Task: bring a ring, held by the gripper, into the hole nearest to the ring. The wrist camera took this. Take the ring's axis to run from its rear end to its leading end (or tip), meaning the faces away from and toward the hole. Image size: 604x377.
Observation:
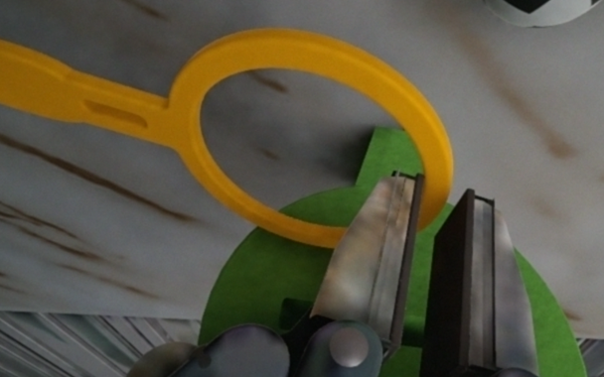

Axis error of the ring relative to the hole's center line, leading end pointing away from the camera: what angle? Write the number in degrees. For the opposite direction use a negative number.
5
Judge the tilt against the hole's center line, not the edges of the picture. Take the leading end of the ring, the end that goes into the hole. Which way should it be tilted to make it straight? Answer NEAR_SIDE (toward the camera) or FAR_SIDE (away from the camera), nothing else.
NEAR_SIDE
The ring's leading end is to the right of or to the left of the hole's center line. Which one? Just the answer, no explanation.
left
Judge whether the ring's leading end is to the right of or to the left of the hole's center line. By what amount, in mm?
35.1 mm left
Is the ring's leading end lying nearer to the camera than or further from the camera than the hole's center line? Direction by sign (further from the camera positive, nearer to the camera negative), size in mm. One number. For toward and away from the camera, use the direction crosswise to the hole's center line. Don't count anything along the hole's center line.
14.2
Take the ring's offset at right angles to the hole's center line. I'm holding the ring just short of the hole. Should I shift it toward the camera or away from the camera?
I should shift it toward the camera.
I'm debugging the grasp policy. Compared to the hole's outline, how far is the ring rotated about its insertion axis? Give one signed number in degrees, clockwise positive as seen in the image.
8°
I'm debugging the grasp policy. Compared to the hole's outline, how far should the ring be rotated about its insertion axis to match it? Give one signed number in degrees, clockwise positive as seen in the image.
-8°
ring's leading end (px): (298, 236)
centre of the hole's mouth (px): (405, 329)
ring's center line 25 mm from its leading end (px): (306, 181)
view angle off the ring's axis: 30 degrees
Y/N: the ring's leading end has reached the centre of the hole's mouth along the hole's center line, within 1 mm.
yes
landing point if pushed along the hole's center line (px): (298, 237)
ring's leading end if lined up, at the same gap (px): (406, 329)
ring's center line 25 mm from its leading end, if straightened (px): (308, 175)
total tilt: 5 degrees
